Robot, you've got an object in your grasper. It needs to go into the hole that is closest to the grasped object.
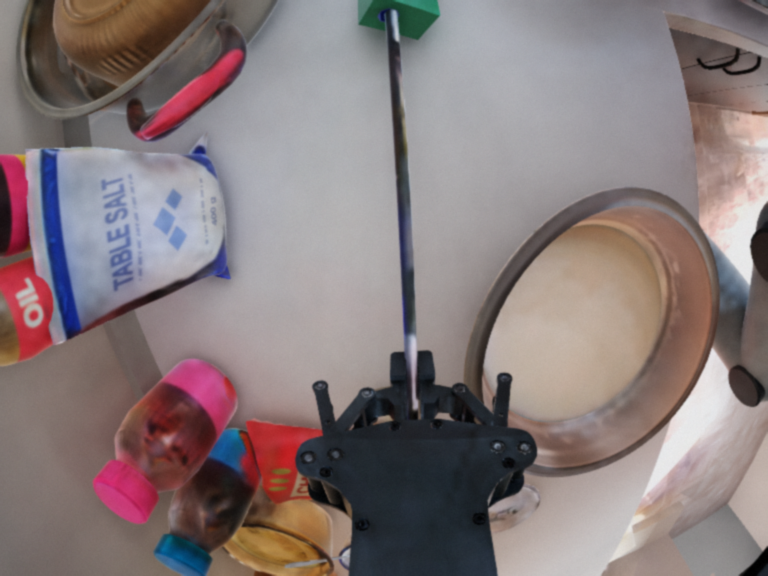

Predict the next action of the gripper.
Move the object 2 mm left and 4 mm farther from the camera. Then slide it straight in.
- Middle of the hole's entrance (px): (388, 15)
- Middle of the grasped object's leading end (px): (390, 12)
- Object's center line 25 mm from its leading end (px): (393, 39)
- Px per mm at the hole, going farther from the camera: 1.0
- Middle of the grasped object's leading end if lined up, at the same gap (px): (388, 16)
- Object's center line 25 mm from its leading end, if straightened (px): (393, 38)
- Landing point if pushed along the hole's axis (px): (390, 11)
